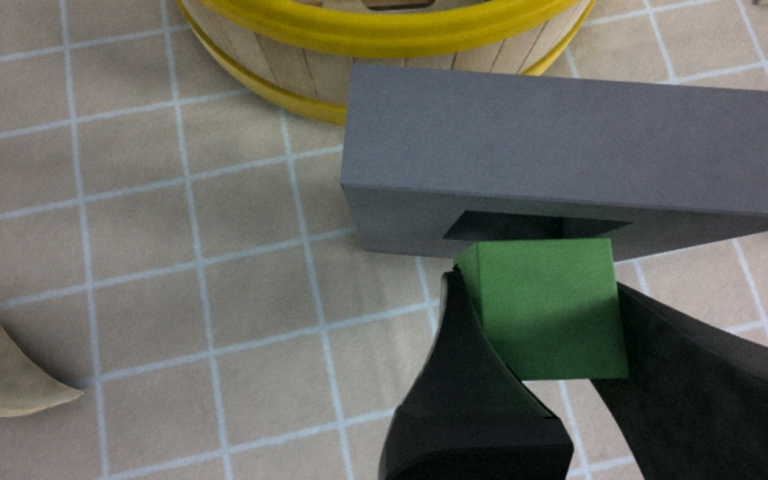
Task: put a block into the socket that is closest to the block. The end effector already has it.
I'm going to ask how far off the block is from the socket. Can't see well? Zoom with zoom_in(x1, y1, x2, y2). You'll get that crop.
zoom_in(400, 160, 720, 480)
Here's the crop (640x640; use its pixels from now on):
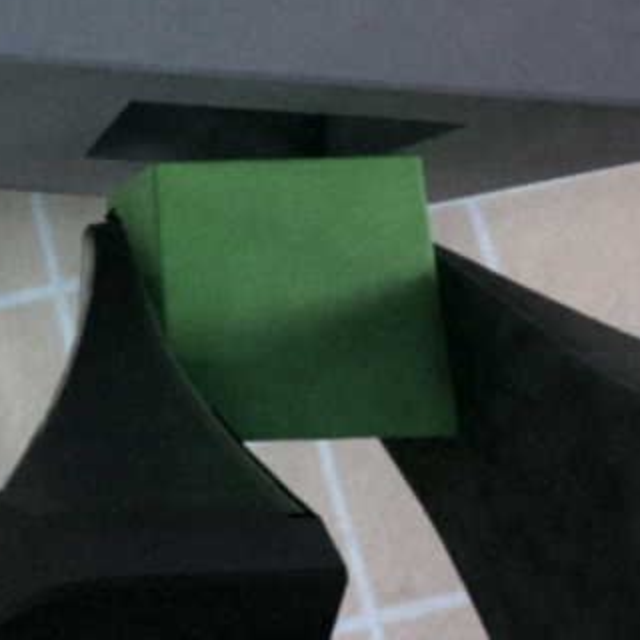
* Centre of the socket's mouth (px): (242, 143)
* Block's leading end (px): (240, 178)
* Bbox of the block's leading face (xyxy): [104, 153, 422, 197]
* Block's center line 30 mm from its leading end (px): (260, 389)
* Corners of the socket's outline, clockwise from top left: (128, 99), (472, 124), (323, 175), (81, 157)
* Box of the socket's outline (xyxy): [81, 99, 472, 175]
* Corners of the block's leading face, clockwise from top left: (104, 197), (149, 160), (422, 153), (309, 191)
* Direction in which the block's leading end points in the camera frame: [-0.03, -0.98, 0.19]
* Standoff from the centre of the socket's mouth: 4 mm
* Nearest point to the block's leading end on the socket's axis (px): (242, 170)
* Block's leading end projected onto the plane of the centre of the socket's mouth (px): (241, 153)
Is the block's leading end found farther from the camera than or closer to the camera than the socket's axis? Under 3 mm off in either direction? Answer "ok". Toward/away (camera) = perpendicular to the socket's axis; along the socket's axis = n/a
Farther
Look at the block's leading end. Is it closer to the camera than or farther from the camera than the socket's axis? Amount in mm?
Farther, 7 mm
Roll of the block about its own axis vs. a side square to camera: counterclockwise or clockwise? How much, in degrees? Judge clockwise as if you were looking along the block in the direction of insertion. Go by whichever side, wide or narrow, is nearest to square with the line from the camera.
Clockwise, 19°
